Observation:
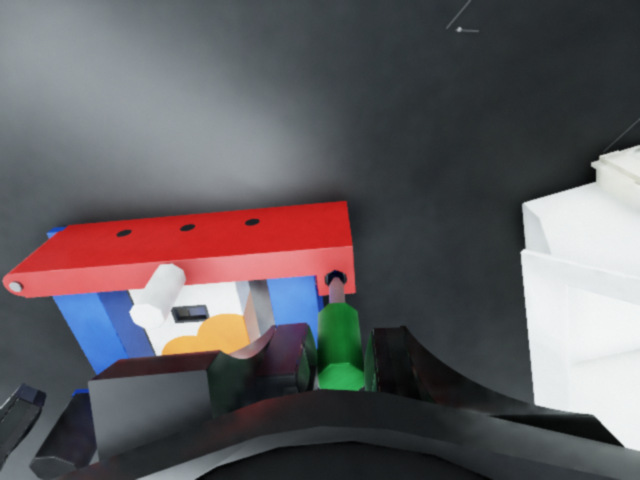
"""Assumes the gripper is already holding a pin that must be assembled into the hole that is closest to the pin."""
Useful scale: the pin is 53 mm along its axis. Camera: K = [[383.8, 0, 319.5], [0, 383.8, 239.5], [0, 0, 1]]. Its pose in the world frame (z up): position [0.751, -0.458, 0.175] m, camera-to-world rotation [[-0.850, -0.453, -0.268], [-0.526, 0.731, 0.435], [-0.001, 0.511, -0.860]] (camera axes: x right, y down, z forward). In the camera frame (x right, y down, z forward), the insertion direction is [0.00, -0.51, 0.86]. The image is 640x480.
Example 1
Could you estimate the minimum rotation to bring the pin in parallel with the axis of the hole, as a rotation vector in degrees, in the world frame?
[-2, -2, 0]

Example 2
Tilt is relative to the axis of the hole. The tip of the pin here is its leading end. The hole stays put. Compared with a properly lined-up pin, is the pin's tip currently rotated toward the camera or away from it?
The tip is rotated 3° away from the camera.

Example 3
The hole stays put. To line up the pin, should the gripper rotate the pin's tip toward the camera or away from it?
Rotate the tip 3° toward the camera.

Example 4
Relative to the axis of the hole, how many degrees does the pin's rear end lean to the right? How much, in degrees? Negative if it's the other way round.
0

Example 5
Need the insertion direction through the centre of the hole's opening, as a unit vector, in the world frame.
[0.00, 0.00, -1.00]

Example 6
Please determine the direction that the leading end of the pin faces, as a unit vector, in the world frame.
[-0.03, 0.04, -1.00]

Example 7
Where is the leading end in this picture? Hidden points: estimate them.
(336, 279)

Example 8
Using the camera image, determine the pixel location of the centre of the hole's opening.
(335, 280)

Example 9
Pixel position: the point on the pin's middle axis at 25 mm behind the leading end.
(338, 319)

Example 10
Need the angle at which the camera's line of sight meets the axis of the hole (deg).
37

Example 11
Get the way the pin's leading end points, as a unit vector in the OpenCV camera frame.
[0.01, -0.47, 0.88]

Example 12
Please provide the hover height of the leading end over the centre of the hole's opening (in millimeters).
2

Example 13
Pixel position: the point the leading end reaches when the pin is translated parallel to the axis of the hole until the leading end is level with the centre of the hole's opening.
(336, 276)
